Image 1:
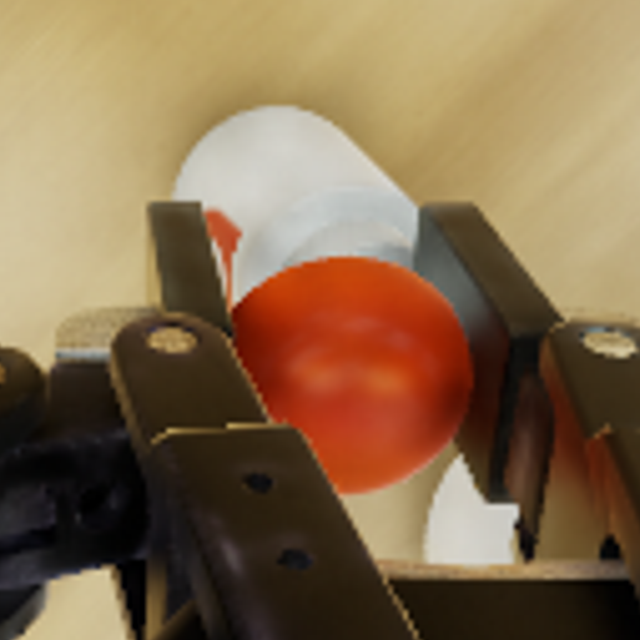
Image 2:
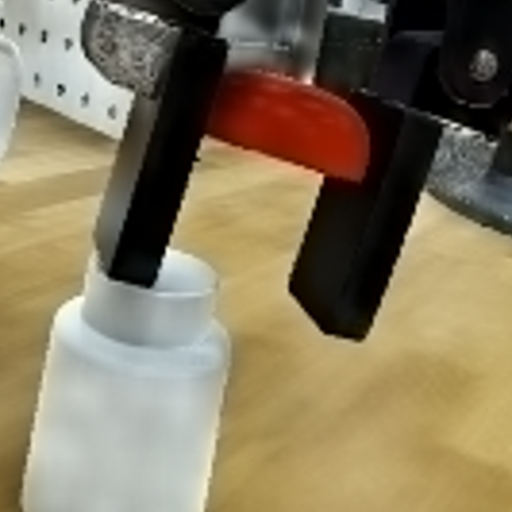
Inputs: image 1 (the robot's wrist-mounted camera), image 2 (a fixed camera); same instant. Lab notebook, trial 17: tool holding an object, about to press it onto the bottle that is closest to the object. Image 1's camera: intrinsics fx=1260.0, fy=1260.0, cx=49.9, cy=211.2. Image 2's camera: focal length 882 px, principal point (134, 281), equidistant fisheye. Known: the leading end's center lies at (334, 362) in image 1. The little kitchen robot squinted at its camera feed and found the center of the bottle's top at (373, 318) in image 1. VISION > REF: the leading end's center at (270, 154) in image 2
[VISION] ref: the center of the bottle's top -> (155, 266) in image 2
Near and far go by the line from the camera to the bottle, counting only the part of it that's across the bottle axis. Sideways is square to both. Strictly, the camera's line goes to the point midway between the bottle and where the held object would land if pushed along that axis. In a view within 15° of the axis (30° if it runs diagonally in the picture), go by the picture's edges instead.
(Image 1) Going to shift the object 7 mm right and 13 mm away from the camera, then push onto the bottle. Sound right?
No. Swing the object's rear end 12° right, pivoting on its leading end. Then make that move, and push it straight on.
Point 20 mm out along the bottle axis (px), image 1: (434, 384)
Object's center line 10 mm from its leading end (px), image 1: (351, 413)
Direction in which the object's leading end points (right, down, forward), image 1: [0.02, -0.47, 0.89]
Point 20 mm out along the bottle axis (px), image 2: (176, 149)
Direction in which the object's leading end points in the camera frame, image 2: [-0.28, 0.94, 0.20]
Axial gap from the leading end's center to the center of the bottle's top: 22 mm
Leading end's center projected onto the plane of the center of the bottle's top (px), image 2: (242, 286)
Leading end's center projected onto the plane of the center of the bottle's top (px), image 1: (278, 289)
